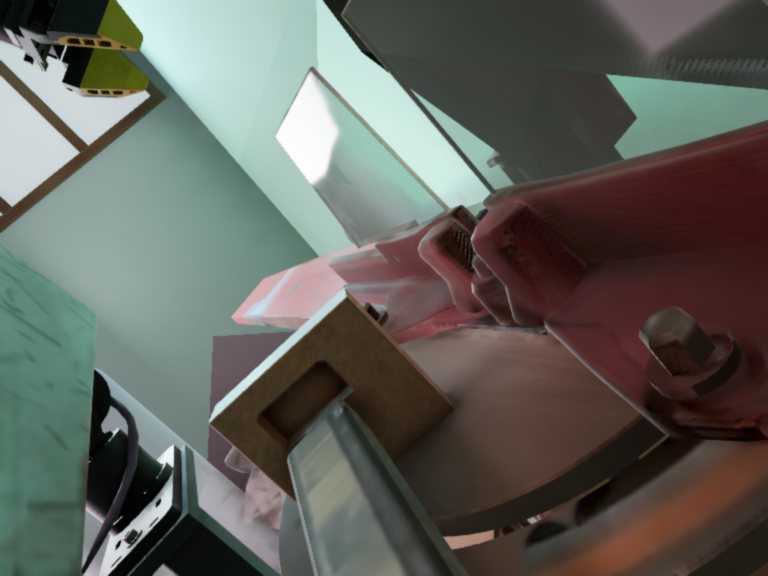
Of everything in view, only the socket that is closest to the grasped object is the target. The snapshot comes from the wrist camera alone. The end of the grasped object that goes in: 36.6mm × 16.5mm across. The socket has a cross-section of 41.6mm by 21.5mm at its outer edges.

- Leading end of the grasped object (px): (325, 439)
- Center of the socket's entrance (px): (304, 404)
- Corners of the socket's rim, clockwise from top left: (252, 420), (321, 356), (354, 389), (286, 451)
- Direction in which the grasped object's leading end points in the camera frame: [-0.32, -0.08, 0.94]
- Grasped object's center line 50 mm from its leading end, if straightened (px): (328, 501)
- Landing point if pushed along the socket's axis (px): (324, 434)
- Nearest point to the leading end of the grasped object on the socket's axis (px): (303, 408)

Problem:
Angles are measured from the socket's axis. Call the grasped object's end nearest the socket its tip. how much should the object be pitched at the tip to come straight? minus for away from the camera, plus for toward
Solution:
+6°

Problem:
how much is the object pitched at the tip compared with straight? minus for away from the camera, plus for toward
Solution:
-6°

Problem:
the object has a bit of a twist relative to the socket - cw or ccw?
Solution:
ccw

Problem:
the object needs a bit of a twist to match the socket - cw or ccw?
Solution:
cw

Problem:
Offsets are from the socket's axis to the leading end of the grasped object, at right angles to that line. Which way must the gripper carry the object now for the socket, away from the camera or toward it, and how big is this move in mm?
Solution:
Toward the camera, 15 mm.

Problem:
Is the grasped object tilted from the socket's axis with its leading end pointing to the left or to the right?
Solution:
Left

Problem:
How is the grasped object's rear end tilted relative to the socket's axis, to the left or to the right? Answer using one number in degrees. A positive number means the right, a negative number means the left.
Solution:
12
